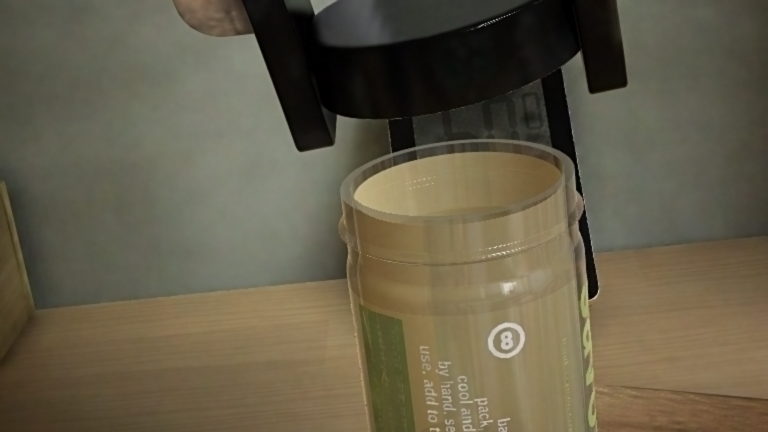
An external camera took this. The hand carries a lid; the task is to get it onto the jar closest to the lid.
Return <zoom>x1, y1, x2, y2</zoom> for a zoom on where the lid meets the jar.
<zoom>260, 0, 680, 420</zoom>
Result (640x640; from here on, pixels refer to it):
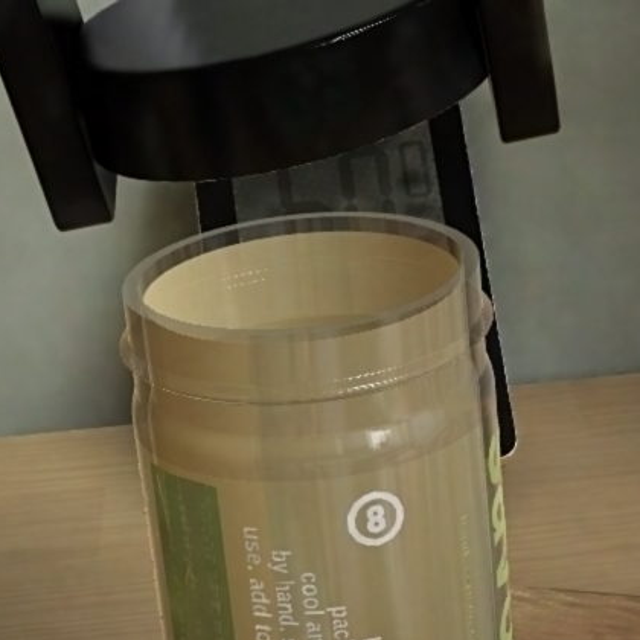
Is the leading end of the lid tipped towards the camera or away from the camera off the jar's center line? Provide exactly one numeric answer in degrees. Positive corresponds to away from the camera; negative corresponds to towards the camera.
4
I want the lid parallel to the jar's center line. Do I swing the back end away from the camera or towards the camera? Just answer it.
Away
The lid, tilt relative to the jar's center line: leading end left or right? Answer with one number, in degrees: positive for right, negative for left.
8
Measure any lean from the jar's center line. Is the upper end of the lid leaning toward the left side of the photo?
Yes
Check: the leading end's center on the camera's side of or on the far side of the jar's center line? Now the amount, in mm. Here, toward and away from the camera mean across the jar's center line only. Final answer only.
3.7 mm to the camera's side
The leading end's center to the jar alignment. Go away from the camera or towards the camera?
Away
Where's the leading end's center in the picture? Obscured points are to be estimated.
(292, 96)
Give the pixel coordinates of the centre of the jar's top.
(299, 268)
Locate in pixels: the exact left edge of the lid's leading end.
(91, 145)
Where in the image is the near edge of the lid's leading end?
(301, 166)
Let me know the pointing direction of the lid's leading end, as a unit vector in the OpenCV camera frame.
[0.25, 0.88, 0.40]
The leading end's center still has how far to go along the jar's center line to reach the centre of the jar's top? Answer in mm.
23.3 mm
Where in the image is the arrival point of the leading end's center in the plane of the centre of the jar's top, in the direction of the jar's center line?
(310, 277)
